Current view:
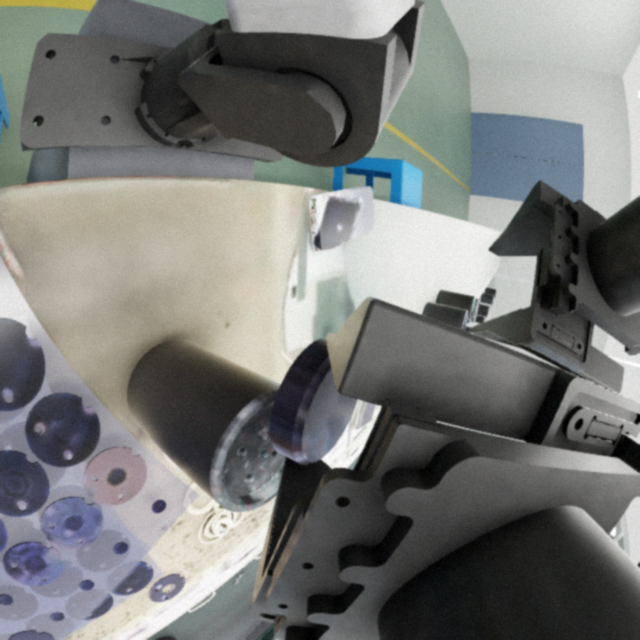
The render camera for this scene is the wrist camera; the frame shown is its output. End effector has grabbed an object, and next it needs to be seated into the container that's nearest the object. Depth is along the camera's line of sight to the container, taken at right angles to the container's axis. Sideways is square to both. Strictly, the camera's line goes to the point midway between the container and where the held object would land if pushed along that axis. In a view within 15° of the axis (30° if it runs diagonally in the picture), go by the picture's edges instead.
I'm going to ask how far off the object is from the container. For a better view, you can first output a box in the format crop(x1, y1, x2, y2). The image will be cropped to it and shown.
crop(120, 140, 490, 510)
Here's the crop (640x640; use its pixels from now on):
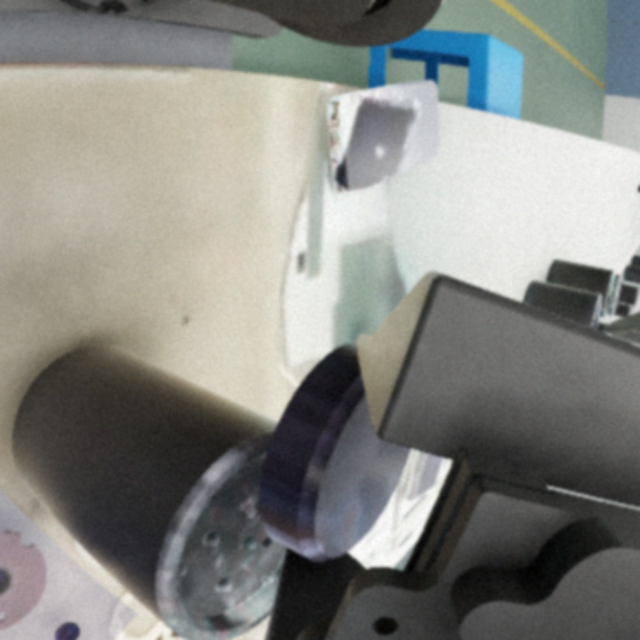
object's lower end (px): [329, 446]
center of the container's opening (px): [259, 545]
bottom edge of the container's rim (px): [211, 633]
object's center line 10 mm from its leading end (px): [360, 460]
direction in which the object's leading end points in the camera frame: [-0.85, -0.24, 0.48]
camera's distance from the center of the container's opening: 16.3 cm
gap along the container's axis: 12 mm
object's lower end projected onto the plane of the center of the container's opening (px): [295, 432]
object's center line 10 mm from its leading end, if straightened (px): [359, 459]
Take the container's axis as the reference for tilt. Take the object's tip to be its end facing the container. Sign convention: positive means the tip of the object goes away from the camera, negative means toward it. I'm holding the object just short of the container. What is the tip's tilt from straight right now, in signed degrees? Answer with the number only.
-4
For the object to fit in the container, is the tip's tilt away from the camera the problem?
No
